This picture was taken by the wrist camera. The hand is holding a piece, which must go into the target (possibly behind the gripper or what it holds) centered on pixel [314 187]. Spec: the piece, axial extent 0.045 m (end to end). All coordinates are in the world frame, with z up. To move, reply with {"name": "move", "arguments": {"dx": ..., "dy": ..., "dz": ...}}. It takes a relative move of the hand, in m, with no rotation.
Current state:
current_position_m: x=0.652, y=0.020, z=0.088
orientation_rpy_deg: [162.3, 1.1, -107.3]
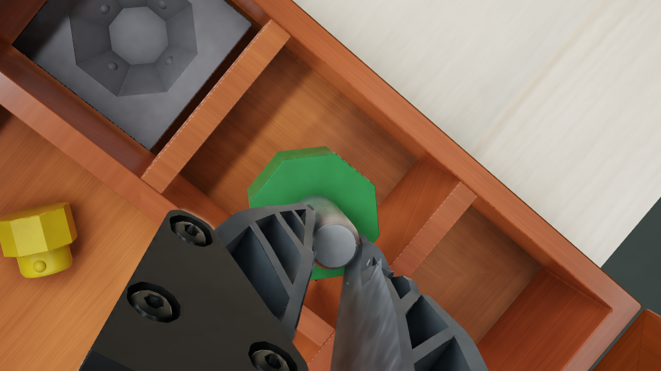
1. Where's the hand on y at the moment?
0.020 m
